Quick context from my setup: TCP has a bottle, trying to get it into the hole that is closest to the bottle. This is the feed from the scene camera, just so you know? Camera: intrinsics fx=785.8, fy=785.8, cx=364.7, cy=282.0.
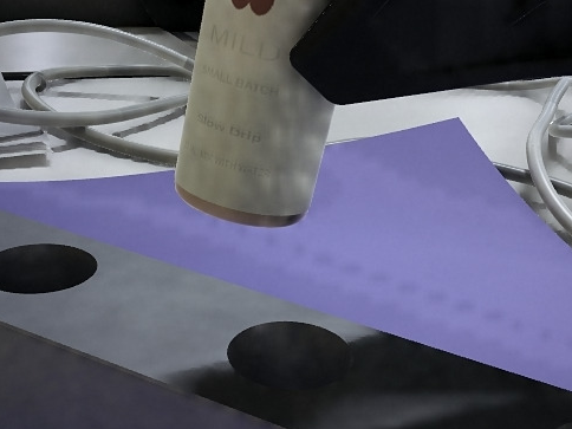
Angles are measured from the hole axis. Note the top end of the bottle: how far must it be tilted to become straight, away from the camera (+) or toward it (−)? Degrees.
-4°
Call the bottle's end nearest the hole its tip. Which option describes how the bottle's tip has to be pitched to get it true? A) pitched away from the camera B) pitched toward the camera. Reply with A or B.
A
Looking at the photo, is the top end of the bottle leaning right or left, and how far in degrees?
Right, 9°
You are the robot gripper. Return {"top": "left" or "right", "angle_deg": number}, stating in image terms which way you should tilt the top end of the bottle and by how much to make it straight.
{"top": "left", "angle_deg": 9}
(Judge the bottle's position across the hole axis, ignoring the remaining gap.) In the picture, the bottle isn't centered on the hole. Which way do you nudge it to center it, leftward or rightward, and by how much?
Rightward, 10.9 mm
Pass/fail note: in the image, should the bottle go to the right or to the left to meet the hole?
To the right
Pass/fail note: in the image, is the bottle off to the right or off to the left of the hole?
Off to the left
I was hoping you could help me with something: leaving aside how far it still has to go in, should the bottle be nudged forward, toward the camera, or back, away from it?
back
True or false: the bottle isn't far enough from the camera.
True
